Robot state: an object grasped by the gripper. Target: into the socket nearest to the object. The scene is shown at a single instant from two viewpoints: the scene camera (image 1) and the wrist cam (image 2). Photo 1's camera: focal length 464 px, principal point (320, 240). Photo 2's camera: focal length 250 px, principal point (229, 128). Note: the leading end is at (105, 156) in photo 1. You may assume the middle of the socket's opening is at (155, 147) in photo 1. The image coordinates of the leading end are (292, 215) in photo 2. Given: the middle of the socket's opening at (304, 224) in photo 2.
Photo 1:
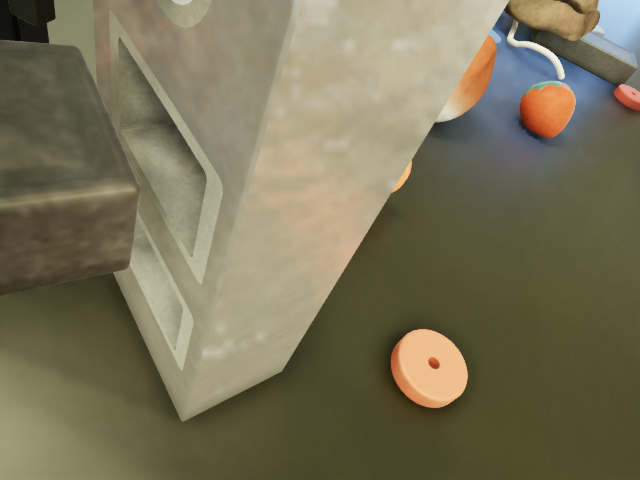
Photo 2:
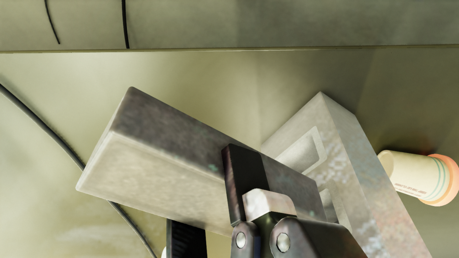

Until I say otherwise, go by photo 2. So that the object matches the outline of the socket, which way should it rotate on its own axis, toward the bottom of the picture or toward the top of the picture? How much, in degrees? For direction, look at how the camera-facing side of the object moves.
up, 1°
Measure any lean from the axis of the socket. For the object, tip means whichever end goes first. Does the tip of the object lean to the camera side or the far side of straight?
It leans to the far side, by 6°.
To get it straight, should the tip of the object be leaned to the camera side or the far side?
Lean it 6° to the camera side.
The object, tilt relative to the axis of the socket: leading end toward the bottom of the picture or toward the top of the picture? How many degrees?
up, 1°
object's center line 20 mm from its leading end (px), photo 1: (9, 162)
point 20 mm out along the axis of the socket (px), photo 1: (70, 161)
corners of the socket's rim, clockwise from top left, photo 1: (118, 33), (207, 175), (192, 260), (119, 129)
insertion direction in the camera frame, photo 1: [0.79, -0.27, 0.55]
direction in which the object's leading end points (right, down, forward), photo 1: [0.79, -0.17, 0.59]
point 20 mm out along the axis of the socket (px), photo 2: (281, 214)
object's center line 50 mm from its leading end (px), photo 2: (232, 191)
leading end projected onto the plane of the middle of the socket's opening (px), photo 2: (305, 221)
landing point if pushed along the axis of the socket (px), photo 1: (153, 149)
